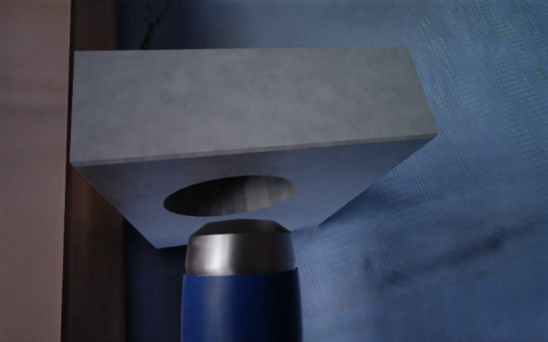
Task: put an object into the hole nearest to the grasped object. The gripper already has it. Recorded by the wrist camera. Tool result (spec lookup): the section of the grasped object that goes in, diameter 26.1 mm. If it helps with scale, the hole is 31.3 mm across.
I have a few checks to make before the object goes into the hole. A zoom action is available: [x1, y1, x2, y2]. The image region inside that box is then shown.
[130, 92, 380, 342]
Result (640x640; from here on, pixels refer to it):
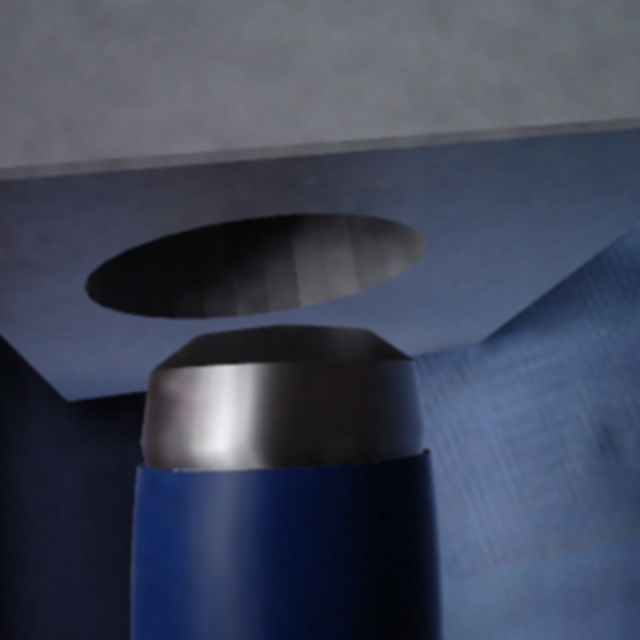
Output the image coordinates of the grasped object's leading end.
x=283, y=323
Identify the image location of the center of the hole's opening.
x=261, y=274
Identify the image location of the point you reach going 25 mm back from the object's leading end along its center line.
x=290, y=610
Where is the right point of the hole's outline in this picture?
x=425, y=251
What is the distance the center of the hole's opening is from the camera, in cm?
8.2 cm
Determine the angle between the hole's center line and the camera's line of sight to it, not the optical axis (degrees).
74°
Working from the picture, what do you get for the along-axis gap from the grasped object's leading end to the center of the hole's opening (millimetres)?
5 mm
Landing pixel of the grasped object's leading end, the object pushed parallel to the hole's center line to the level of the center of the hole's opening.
x=277, y=276
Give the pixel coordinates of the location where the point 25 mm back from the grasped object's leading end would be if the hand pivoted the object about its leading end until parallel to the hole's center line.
x=322, y=613
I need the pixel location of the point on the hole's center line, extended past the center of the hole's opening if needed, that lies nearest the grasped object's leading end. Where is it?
x=267, y=322
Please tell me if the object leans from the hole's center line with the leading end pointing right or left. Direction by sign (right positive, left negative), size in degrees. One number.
+6
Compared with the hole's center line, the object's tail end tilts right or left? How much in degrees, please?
left, 6°
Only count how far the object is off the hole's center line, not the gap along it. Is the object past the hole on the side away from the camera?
Yes
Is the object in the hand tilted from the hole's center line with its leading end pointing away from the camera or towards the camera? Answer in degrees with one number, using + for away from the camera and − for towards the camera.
-8
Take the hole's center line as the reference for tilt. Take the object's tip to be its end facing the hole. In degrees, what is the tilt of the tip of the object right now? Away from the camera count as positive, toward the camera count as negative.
-8°
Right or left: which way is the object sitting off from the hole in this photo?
right
